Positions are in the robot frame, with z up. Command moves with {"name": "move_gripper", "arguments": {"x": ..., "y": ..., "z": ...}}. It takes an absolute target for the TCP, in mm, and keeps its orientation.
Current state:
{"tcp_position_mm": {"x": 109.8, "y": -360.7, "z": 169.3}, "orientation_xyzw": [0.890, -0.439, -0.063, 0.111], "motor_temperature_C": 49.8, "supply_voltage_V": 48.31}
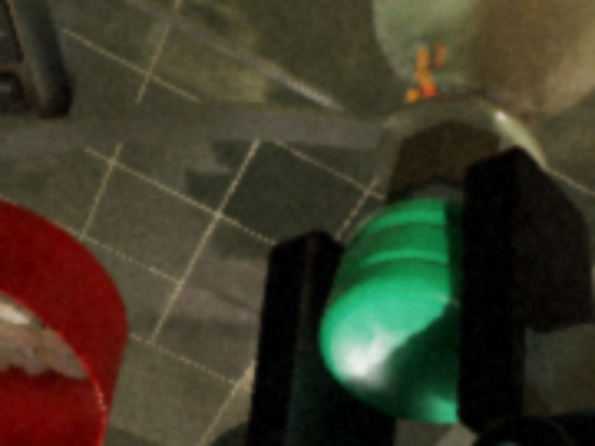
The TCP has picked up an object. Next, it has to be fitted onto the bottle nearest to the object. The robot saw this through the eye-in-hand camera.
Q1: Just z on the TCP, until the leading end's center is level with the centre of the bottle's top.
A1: {"name": "move_gripper", "arguments": {"x": 109.8, "y": -360.7, "z": 159.6}}
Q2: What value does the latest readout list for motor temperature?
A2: 49.8 C
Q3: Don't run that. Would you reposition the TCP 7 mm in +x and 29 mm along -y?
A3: {"name": "move_gripper", "arguments": {"x": 116.8, "y": -389.7, "z": 169.3}}
